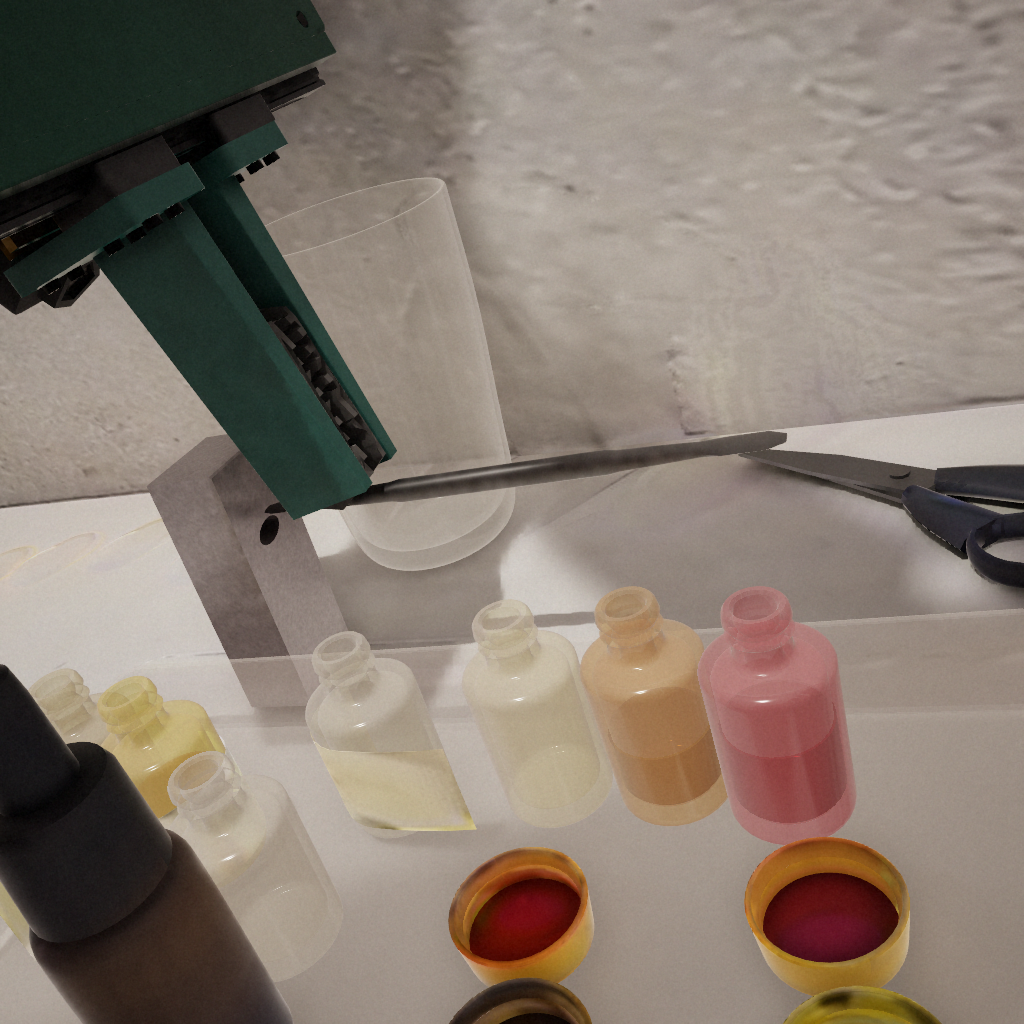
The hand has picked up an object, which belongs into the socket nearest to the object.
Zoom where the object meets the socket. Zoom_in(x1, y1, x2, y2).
zoom_in(210, 450, 330, 570)
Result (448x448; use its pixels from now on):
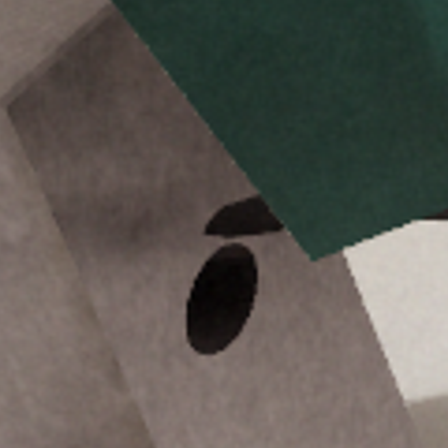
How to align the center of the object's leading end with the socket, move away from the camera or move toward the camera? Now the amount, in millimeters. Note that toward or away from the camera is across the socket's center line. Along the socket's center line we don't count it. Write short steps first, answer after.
Leading end at x=216, y=219, socket at x=222, y=298
Gap along the axis ≈ 2.4 mm
Pushed straight in, it lands at x=188, y=222
Its miss has a component of 24.3 px toward the camera
Scale that way ≈ 8.44 px/mm
Offset = 24.3 / 8.44 = 2.9 mm
So: 2.9 mm away
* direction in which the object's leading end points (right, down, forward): [-0.91, 0.11, 0.39]
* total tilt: 1°
